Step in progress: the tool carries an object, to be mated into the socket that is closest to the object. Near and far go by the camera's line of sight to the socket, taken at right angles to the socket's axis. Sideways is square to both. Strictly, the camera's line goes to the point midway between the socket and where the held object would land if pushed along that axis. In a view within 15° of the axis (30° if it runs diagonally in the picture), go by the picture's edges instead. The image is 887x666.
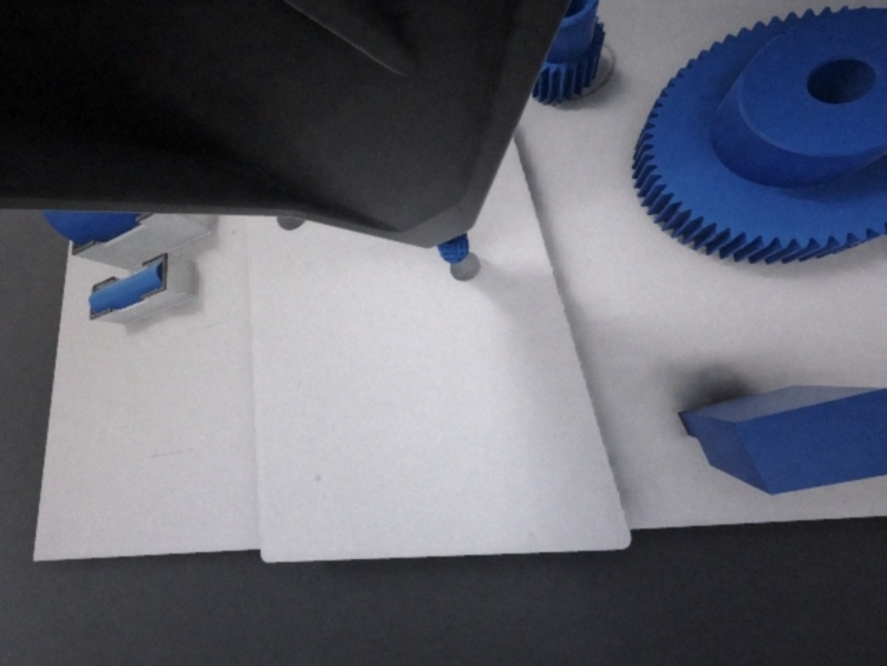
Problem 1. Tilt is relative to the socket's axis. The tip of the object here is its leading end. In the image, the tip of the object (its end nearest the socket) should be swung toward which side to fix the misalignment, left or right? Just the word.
right

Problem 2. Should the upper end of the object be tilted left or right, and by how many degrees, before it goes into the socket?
Left, 6 degrees

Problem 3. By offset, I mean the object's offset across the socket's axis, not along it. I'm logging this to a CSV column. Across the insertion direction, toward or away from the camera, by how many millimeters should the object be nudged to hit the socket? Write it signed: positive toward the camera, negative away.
3.0
